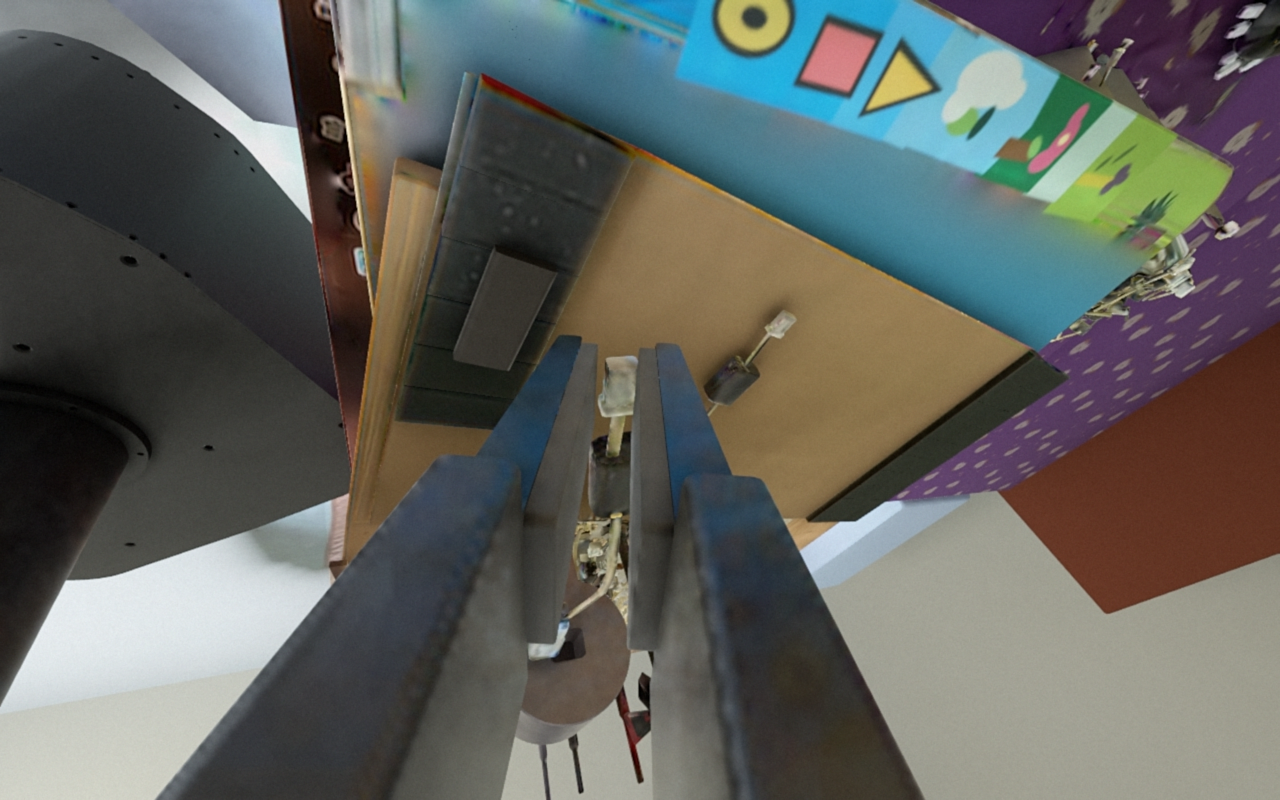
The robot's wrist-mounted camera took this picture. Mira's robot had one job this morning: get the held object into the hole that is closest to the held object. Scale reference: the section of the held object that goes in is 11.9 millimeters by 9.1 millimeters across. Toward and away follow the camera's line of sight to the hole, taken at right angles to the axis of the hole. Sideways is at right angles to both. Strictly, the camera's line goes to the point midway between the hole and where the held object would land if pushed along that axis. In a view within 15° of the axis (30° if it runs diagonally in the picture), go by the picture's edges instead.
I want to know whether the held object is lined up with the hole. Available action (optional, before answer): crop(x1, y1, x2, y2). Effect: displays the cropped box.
crop(490, 560, 630, 700)
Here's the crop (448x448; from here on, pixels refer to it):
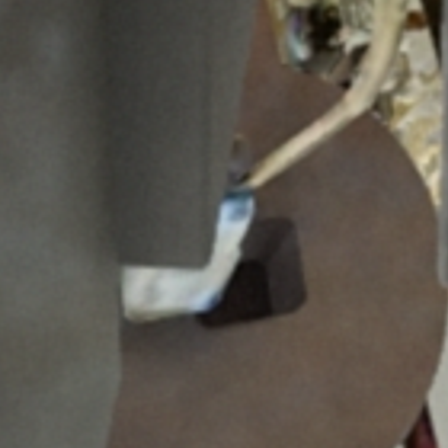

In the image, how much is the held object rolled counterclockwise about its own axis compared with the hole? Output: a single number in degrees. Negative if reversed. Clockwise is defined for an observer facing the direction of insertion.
1

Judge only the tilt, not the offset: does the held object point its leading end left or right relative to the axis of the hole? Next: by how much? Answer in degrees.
5 degrees right

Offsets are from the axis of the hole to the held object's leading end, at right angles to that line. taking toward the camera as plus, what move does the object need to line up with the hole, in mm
-6 mm

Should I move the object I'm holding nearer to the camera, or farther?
I should move it farther.

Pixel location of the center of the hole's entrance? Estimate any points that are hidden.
[247, 270]

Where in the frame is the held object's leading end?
[168, 278]

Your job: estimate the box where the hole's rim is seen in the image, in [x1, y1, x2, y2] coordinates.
[185, 213, 309, 332]

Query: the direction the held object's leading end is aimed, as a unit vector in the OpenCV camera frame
[-0.27, 0.74, 0.61]

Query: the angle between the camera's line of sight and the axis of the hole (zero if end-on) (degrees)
19

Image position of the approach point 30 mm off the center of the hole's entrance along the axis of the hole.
[303, 186]

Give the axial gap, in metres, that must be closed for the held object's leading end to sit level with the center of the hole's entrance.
0.001 m

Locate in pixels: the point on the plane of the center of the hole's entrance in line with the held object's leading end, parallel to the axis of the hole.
[167, 280]
